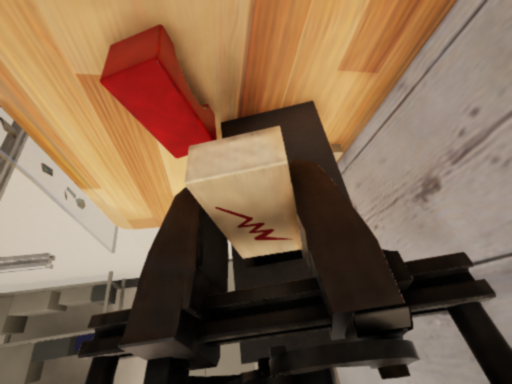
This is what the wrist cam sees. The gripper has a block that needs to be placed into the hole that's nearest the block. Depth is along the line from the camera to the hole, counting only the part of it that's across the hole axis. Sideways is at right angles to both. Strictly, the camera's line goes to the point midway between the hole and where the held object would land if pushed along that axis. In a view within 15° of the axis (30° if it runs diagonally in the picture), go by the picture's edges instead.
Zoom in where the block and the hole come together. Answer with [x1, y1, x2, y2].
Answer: [180, 120, 370, 310]
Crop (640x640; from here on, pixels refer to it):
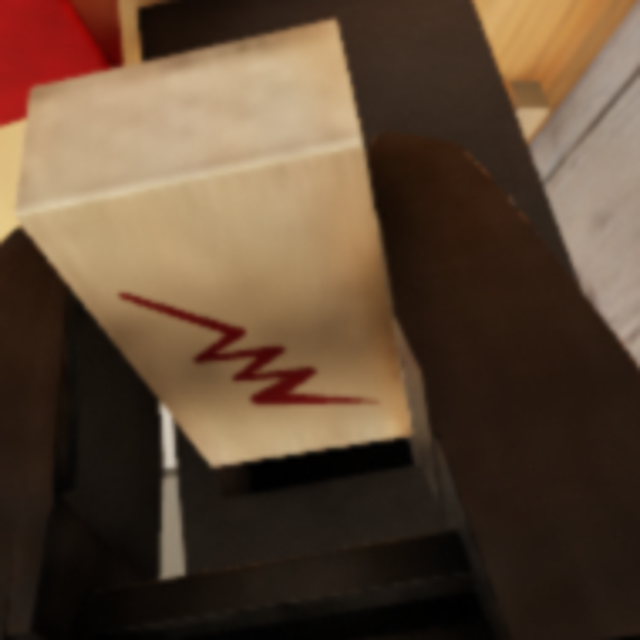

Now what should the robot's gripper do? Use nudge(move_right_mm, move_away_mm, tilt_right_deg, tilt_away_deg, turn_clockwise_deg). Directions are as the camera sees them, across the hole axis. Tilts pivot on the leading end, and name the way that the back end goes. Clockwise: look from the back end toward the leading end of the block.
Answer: nudge(-0.2, 0.0, 0, -7, -2)

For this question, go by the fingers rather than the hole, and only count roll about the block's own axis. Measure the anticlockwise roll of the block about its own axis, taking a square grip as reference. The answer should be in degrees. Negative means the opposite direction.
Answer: -2

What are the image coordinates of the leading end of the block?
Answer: (304, 402)

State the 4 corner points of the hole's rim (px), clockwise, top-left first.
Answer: (209, 384), (397, 348), (425, 463), (222, 499)

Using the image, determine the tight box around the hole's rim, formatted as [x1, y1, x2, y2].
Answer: [209, 348, 425, 499]

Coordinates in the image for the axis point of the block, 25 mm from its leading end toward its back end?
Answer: (270, 319)

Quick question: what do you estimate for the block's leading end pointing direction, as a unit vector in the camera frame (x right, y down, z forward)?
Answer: [0.21, 0.56, 0.80]

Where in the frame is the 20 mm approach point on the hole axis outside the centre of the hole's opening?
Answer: (295, 383)

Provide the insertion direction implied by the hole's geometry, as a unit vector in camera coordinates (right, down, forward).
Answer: [0.17, 0.46, 0.87]

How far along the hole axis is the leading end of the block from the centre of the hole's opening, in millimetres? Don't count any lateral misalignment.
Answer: 10.5 mm

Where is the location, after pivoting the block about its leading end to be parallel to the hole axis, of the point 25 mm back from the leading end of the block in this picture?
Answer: (279, 342)

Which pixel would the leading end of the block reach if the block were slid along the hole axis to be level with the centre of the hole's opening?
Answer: (313, 421)

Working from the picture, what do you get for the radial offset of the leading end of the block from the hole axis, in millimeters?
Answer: 0.2
